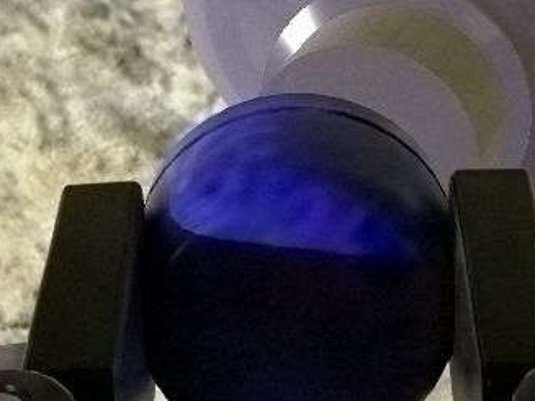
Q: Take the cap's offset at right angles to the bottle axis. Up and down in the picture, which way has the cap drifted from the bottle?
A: Down
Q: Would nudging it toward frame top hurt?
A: No
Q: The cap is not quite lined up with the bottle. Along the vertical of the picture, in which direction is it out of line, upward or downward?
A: Downward
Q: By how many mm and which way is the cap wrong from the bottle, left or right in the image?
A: 2.0 mm left
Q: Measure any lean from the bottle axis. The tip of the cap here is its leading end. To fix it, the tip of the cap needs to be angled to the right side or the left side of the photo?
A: It needs to be angled to the right side.
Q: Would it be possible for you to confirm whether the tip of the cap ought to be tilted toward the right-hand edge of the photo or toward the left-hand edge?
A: It ought to be tilted toward the right-hand edge.
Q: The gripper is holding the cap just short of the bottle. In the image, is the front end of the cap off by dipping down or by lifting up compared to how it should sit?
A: up
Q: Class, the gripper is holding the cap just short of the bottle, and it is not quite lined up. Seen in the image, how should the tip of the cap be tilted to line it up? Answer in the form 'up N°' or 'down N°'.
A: down 5°
